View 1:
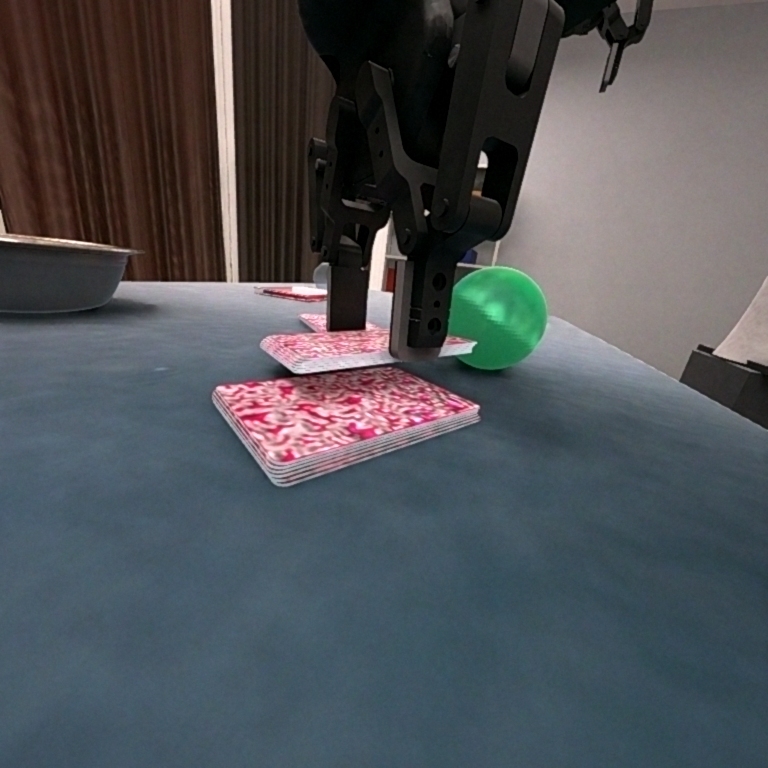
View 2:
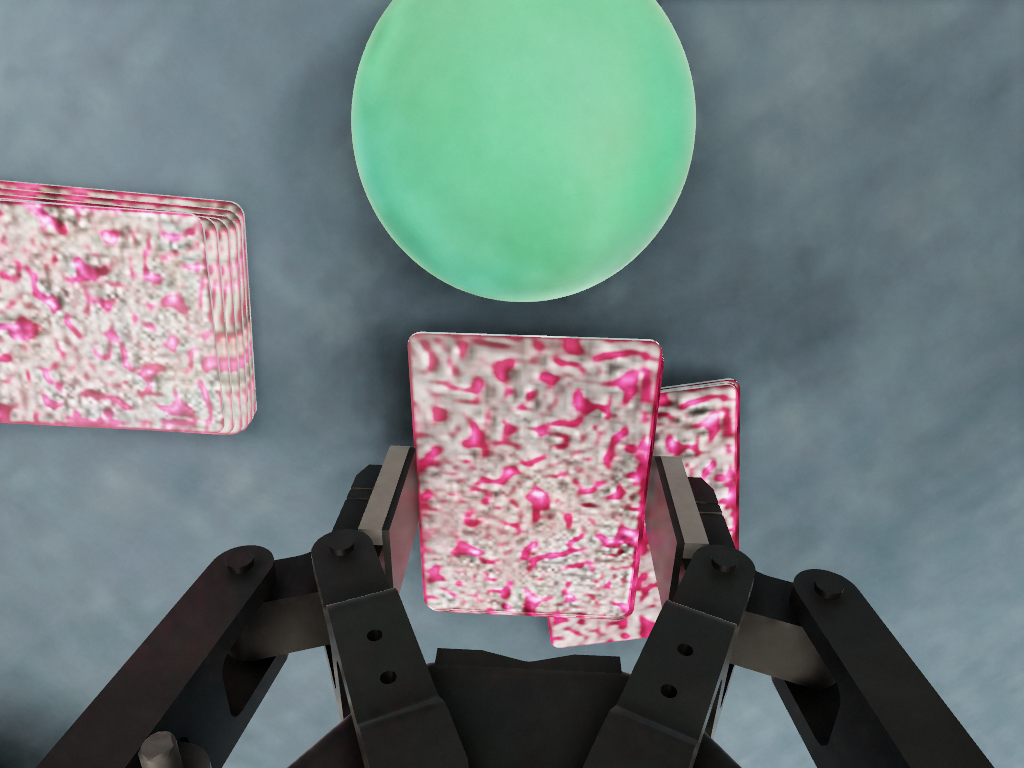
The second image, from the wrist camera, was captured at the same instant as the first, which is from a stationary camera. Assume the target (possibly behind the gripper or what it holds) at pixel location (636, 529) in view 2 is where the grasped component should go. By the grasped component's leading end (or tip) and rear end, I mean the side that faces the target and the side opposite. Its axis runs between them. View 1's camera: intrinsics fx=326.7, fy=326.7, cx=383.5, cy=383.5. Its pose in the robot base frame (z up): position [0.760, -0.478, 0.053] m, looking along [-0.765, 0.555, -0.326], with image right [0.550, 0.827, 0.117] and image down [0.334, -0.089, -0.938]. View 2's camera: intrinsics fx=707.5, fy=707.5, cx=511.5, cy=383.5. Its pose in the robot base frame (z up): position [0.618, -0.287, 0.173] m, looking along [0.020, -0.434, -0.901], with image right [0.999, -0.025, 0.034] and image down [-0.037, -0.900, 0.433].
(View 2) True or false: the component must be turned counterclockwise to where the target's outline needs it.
True

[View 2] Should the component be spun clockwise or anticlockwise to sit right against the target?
anticlockwise

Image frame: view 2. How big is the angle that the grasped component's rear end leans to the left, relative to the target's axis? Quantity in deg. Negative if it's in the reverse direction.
5

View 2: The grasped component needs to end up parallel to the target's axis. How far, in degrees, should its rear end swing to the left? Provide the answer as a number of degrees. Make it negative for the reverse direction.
-5

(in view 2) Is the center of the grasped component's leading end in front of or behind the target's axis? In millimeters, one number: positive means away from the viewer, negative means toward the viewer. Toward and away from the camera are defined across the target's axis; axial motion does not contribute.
-27.0

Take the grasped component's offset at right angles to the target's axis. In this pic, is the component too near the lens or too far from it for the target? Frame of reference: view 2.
Too near

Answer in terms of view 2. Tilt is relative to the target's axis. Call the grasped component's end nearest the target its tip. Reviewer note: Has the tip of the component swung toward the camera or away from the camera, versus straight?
The tip has swung 2° toward the camera.
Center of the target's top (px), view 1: (355, 397)
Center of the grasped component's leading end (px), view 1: (365, 349)
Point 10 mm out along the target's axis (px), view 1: (357, 372)
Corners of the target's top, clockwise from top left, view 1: (211, 386), (392, 365), (485, 406), (273, 467)
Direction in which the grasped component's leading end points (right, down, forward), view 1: [-0.02, 0.96, 0.29]
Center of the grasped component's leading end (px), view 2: (535, 493)
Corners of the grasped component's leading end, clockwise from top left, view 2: (414, 342), (665, 348), (632, 615), (433, 608)
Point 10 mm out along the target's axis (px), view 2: (643, 551)
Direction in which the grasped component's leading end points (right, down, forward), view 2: [0.05, -0.49, 0.87]
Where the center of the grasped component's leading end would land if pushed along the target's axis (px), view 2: (532, 471)
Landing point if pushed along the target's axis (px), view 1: (363, 370)

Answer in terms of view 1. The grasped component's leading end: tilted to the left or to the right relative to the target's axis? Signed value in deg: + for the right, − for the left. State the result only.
5

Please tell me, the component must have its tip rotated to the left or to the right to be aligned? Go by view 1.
To the left.

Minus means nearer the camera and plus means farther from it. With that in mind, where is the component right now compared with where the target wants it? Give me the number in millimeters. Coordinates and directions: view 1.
+37.1 mm

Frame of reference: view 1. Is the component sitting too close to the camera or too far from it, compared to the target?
Too far
